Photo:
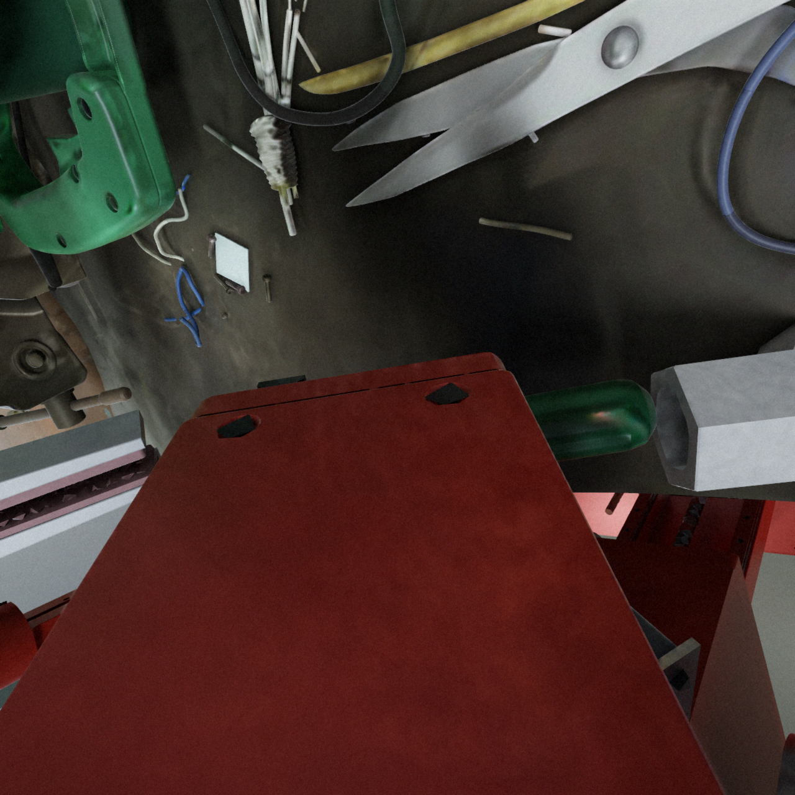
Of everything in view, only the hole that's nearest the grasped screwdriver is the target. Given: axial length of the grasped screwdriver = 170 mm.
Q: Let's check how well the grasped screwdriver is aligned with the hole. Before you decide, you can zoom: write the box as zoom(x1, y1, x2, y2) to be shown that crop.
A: zoom(510, 290, 720, 500)
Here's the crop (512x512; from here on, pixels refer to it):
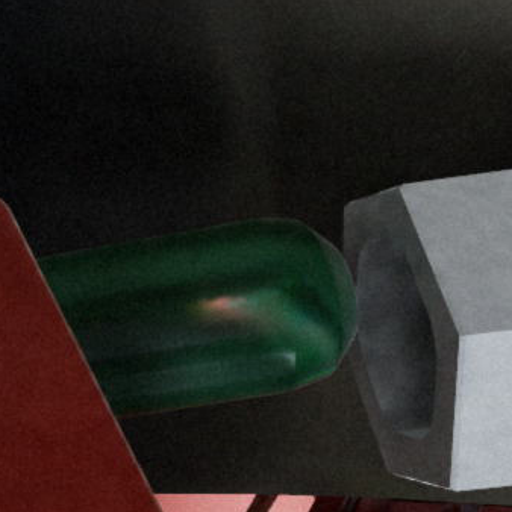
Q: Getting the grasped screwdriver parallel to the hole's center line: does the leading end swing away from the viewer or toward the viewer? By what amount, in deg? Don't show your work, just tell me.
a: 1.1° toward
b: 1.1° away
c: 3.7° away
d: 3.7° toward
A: d
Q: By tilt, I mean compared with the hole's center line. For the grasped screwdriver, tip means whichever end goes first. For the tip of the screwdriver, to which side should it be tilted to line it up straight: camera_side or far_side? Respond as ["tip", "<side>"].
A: ["tip", "camera_side"]
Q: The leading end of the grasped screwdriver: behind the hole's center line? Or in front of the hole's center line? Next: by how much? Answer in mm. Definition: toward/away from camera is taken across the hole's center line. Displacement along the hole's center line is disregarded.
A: behind, 4 mm
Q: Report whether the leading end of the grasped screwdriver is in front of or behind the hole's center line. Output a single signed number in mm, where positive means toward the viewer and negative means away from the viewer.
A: -4
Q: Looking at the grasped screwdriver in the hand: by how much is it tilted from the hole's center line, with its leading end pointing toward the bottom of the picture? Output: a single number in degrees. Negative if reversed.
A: -2.2
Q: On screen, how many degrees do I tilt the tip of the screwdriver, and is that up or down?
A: 2.2°, down
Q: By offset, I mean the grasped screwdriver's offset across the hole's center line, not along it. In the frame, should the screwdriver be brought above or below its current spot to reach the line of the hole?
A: Below
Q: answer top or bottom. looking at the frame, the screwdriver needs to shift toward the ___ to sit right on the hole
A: bottom
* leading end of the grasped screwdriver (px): [344, 292]
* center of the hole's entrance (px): [393, 337]
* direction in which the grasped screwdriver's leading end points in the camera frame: [0.98, -0.17, -0.07]
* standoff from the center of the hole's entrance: 4 mm
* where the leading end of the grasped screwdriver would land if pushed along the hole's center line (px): [374, 288]
